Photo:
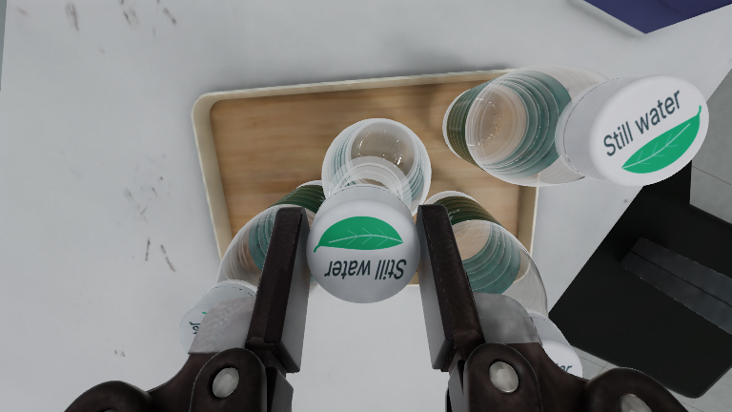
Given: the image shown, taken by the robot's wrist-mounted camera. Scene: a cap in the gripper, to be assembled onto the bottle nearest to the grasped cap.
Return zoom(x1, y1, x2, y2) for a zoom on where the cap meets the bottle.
zoom(270, 110, 480, 320)
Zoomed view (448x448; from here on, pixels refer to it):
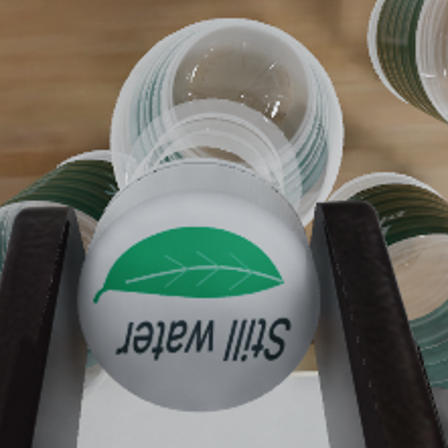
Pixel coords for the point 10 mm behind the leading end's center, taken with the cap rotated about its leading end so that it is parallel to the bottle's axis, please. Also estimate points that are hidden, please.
x=193, y=289
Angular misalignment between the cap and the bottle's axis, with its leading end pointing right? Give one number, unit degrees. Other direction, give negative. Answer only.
-5
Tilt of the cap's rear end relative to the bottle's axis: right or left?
right
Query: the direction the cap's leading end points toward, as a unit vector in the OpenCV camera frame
[0.01, -0.29, 0.96]
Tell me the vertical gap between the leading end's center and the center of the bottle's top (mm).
5.2
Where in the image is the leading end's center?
x=200, y=263
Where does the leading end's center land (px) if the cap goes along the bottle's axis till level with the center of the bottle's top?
x=203, y=251
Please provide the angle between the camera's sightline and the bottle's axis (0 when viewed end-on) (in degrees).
17
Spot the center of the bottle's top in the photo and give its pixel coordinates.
x=203, y=215
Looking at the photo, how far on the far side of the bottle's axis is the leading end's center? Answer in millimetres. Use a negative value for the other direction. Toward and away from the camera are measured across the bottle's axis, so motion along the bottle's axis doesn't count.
5.8
